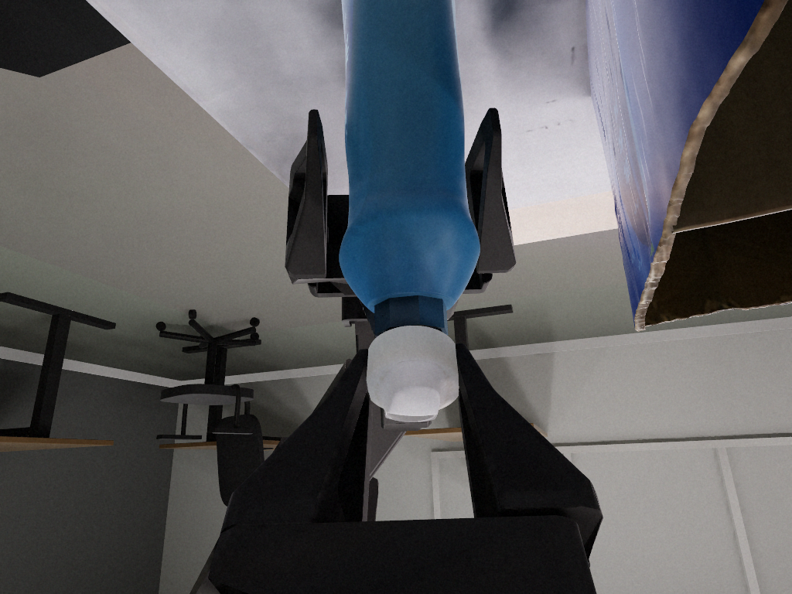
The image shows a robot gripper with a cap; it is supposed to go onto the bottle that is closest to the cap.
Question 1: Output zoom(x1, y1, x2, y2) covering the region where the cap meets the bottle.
zoom(370, 300, 510, 440)
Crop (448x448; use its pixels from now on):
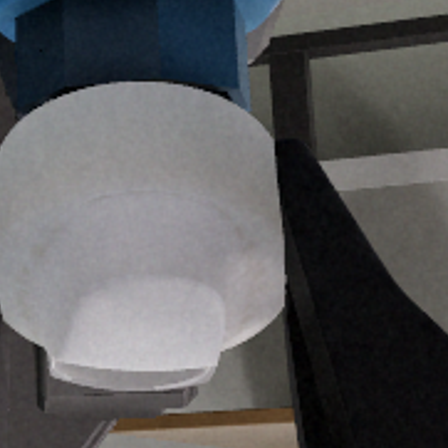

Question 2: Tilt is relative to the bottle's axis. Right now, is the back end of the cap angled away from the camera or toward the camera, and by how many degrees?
Toward the camera, 26 degrees

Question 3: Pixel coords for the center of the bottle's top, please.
(135, 110)

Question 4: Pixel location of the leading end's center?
(137, 176)

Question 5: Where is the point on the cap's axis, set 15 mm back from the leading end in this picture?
(140, 291)

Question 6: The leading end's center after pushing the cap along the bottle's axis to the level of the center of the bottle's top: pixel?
(134, 109)

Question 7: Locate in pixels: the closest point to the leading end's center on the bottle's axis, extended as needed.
(138, 177)

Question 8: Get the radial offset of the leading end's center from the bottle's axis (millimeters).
0
